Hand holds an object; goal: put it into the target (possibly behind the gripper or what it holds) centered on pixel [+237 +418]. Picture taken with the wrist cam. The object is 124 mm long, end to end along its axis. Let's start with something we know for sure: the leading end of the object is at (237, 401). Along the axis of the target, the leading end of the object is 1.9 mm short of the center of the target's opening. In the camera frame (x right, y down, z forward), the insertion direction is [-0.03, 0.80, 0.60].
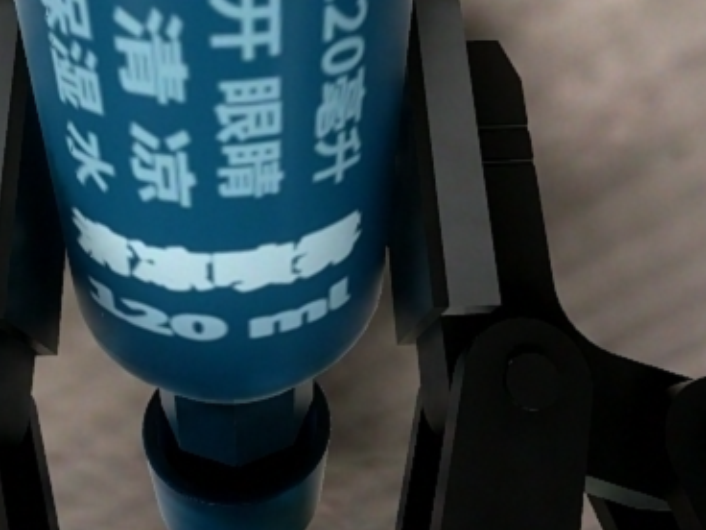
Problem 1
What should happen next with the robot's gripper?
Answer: Shift the object 1.7 mm towards the camera. Then slide it straight in.
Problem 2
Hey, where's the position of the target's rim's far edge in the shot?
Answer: (234, 356)
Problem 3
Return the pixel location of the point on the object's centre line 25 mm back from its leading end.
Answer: (232, 281)
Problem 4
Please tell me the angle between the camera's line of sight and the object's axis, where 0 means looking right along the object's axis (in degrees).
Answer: 37
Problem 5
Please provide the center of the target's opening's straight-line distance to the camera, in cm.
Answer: 13.0 cm
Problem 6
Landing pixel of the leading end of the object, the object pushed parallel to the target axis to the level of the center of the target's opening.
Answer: (238, 409)
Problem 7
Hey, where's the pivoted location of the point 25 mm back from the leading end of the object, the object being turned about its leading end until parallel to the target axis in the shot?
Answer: (232, 280)
